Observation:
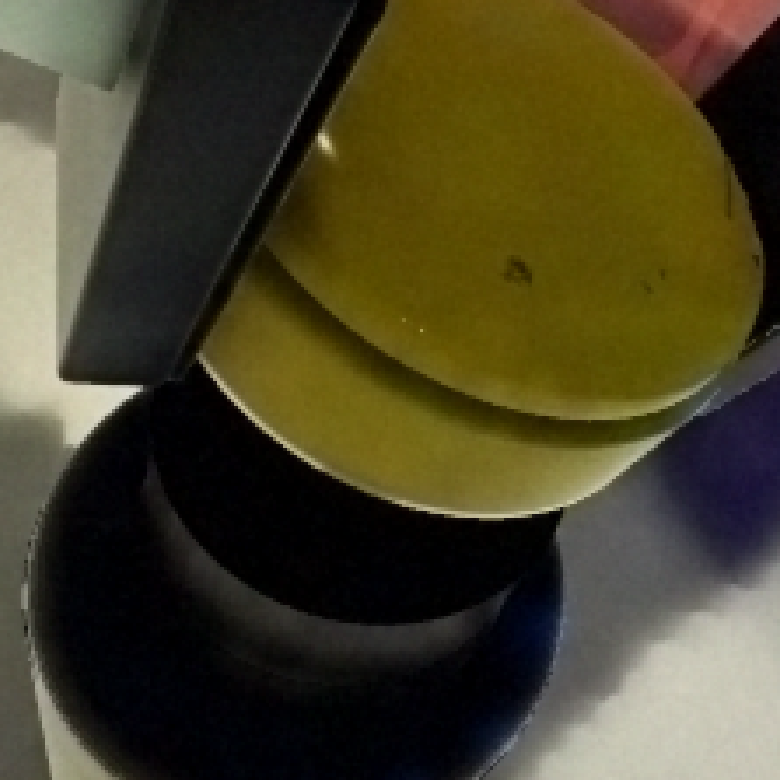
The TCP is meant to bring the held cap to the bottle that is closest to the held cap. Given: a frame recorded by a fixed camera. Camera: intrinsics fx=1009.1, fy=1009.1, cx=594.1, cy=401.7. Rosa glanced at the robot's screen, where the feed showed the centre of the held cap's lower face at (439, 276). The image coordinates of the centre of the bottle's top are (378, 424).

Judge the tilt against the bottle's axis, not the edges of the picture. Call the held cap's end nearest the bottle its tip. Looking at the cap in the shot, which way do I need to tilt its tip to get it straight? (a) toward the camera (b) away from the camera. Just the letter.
b
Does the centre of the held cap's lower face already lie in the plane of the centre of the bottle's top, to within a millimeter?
no
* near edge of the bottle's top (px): (300, 612)
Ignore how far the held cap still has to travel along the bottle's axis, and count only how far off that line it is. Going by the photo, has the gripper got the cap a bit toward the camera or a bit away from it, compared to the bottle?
A bit away from the camera, 9 mm.
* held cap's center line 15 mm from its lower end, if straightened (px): (500, 131)
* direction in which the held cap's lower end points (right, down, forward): [-0.49, 0.51, 0.70]
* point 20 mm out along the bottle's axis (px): (448, 258)
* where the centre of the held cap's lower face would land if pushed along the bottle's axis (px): (413, 339)
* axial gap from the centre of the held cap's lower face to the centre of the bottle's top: 8 mm
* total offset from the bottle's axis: 9 mm
